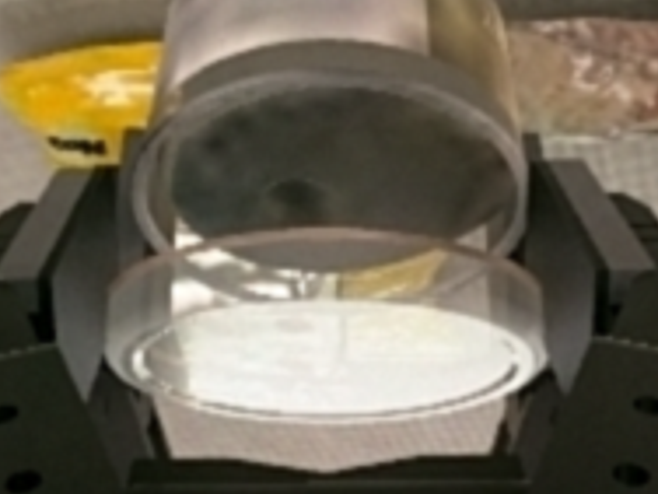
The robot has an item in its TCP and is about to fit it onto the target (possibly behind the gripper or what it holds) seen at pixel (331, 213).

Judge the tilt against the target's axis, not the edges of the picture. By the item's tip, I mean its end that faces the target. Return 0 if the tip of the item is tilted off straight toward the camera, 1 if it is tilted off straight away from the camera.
0
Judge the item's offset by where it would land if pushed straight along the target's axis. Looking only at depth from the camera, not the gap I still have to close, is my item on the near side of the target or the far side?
It's on the far side.
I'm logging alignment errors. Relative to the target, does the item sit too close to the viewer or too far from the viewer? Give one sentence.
It sits too far from the viewer.
